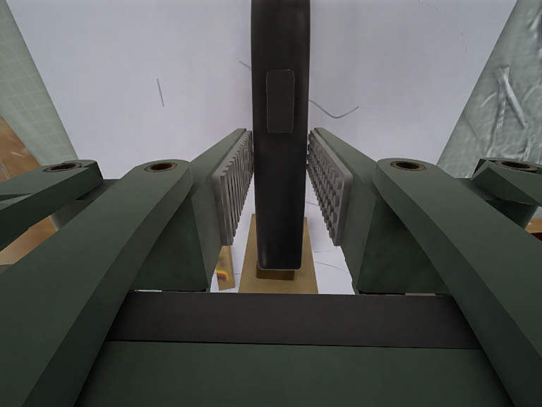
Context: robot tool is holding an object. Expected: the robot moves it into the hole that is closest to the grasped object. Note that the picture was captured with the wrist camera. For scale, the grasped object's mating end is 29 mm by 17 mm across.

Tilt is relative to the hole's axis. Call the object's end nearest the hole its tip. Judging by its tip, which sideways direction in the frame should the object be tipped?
Left
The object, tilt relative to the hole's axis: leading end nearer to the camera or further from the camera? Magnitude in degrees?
7° nearer
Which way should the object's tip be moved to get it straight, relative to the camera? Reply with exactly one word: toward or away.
away
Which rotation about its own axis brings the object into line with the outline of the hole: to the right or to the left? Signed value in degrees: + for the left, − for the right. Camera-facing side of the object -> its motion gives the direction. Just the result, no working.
0
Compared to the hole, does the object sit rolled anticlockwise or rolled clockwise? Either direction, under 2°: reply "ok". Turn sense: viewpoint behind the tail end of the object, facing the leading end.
ok
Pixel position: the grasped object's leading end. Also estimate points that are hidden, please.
(279, 262)
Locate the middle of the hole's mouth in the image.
(276, 269)
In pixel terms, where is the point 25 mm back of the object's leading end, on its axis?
(279, 231)
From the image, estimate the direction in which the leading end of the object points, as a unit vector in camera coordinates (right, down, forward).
[0.02, 0.89, 0.45]
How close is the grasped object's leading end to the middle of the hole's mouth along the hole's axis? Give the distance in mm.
9.5 mm
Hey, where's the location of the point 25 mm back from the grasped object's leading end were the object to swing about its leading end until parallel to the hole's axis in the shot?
(282, 235)
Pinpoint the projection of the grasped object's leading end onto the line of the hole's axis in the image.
(276, 260)
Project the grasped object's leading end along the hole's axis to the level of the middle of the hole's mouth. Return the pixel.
(278, 271)
